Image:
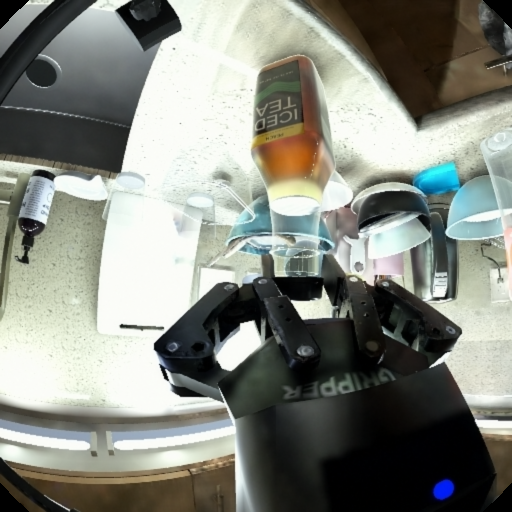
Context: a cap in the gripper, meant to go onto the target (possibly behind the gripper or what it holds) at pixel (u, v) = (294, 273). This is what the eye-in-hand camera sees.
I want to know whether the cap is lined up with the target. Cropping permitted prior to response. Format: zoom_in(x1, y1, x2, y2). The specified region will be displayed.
zoom_in(260, 220, 370, 330)
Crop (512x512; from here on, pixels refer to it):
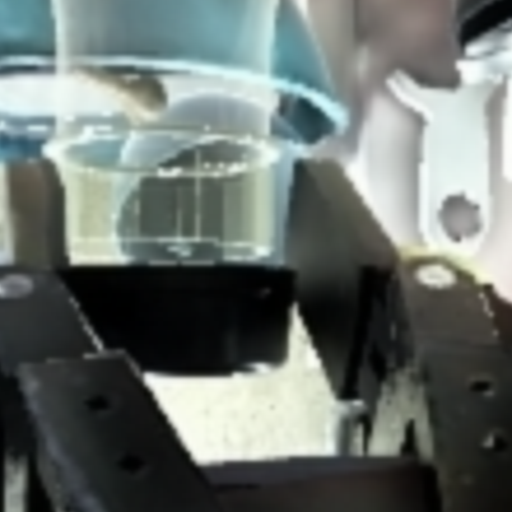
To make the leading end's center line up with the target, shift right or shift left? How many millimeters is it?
Left, 1.7 mm
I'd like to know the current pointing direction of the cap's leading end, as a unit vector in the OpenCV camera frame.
[0.03, -0.99, 0.12]
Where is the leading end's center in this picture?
(170, 268)
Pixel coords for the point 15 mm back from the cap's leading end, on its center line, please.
(167, 364)
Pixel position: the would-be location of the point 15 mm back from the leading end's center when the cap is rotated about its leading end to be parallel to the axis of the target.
(167, 364)
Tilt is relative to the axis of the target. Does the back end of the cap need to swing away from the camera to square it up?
No
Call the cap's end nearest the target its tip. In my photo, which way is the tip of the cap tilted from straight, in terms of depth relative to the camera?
Toward the camera
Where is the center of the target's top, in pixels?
(159, 251)
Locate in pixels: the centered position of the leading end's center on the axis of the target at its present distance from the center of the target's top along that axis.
(158, 268)
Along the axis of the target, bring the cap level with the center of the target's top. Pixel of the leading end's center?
(170, 251)
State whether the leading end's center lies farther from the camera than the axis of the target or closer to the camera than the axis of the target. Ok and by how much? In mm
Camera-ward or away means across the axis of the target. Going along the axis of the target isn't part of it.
Can't tell exactly from this view: probably between 11.0 mm closer and 18.0 mm farther. I'd look again from closer, or from another side.
